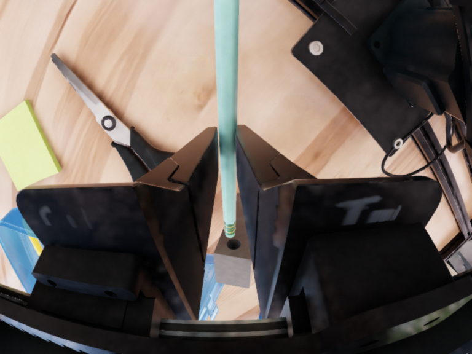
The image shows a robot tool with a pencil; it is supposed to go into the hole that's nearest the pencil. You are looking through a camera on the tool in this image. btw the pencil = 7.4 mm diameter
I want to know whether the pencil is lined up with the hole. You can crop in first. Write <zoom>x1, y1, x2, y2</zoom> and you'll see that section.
<zoom>180, 180, 280, 280</zoom>
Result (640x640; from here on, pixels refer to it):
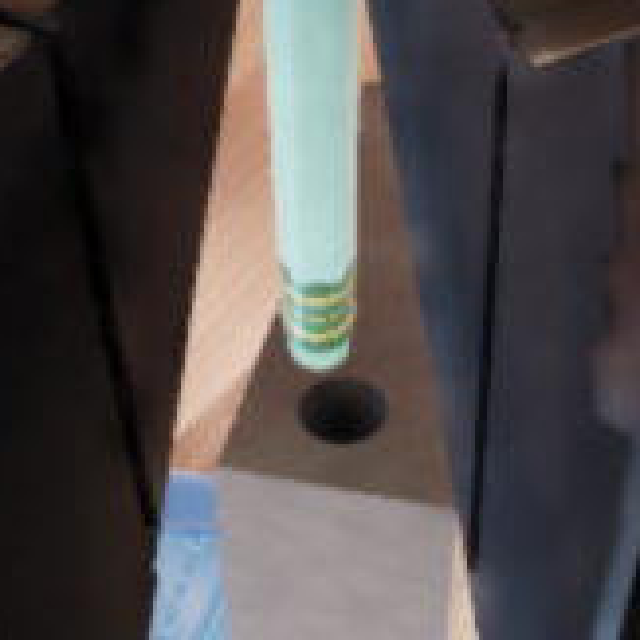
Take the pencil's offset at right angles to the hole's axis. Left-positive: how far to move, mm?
-2.5 mm
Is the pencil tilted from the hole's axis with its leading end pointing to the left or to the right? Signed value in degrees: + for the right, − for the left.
0
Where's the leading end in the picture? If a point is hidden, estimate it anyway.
(319, 347)
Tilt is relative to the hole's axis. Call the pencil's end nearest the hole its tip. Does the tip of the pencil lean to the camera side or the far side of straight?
It leans to the far side, by 17°.
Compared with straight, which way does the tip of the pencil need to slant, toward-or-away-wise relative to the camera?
Toward the camera
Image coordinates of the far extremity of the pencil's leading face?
(319, 321)
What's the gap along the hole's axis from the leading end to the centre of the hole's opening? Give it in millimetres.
9.5 mm
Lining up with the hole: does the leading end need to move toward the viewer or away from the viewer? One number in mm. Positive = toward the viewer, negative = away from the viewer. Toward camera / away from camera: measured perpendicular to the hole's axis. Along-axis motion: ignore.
0.3
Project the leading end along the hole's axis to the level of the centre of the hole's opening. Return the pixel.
(319, 408)
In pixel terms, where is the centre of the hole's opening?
(342, 409)
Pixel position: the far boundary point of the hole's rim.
(342, 377)
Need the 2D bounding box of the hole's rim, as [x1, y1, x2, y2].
[297, 377, 388, 443]
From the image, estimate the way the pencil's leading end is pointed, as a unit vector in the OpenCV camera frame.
[-0.01, 0.66, 0.75]
